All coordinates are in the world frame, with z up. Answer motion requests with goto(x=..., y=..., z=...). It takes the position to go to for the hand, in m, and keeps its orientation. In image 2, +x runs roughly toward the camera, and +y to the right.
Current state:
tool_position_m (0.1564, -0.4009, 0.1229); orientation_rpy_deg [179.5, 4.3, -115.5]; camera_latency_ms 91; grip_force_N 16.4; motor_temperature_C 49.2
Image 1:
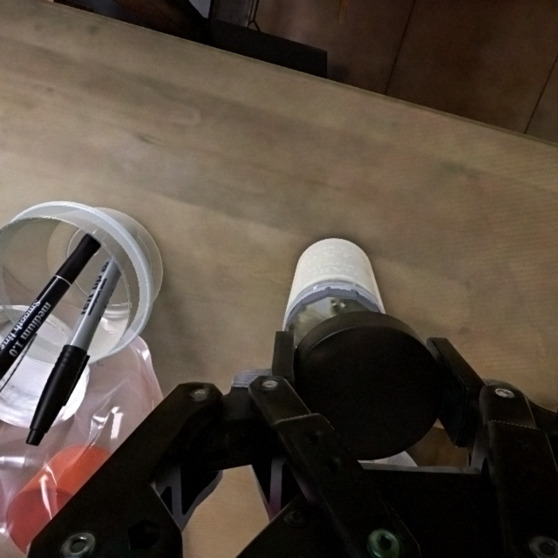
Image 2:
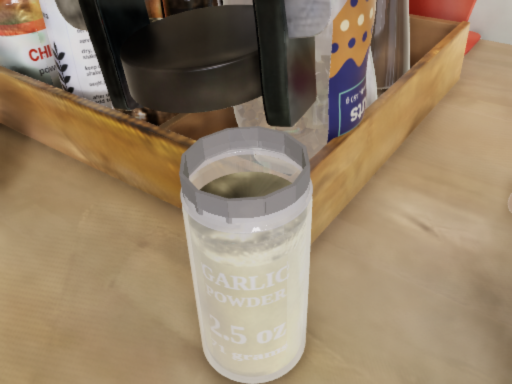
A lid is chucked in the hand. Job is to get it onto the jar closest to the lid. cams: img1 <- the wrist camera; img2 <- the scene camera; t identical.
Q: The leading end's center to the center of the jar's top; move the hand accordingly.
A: goto(x=0.1573, y=-0.3929, z=0.0907)
